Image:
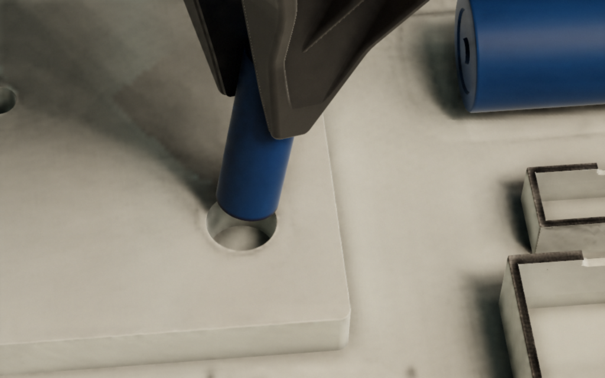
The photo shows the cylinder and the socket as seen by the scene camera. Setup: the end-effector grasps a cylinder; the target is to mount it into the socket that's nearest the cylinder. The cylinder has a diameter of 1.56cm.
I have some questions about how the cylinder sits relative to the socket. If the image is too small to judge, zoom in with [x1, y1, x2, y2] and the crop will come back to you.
[140, 40, 380, 280]
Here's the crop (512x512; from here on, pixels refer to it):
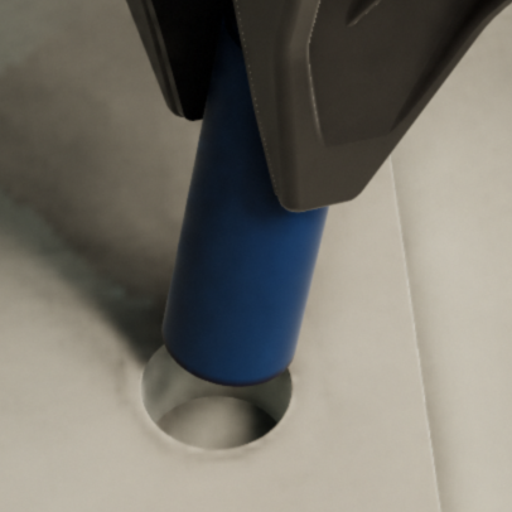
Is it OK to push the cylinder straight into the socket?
Not yet. Tilt the cylinder's back end 9° left and 8° closer to the camera, pivoting on its leading end. Shift the cylinder 1.4 mm left and 2.8 mm closer to the camera. Then guide it straight in.
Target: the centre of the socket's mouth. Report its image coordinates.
(216, 387)
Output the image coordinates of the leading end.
(228, 340)
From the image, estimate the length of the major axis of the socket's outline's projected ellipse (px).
149
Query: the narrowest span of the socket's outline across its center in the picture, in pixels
120
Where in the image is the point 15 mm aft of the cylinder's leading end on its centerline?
(248, 247)
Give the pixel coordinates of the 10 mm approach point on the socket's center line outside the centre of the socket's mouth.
(216, 335)
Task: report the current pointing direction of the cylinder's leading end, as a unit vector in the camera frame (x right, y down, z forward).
[-0.17, 0.70, 0.70]
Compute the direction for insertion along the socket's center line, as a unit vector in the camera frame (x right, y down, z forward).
[-0.02, 0.60, 0.80]
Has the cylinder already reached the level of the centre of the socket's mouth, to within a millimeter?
No
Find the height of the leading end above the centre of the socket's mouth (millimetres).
5.2
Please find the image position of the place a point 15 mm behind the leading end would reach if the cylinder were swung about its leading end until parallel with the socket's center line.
(228, 259)
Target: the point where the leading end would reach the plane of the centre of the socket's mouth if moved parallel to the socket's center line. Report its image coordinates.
(228, 367)
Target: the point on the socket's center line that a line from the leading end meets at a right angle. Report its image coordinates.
(216, 360)
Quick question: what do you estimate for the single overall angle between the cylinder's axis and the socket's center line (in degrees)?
11
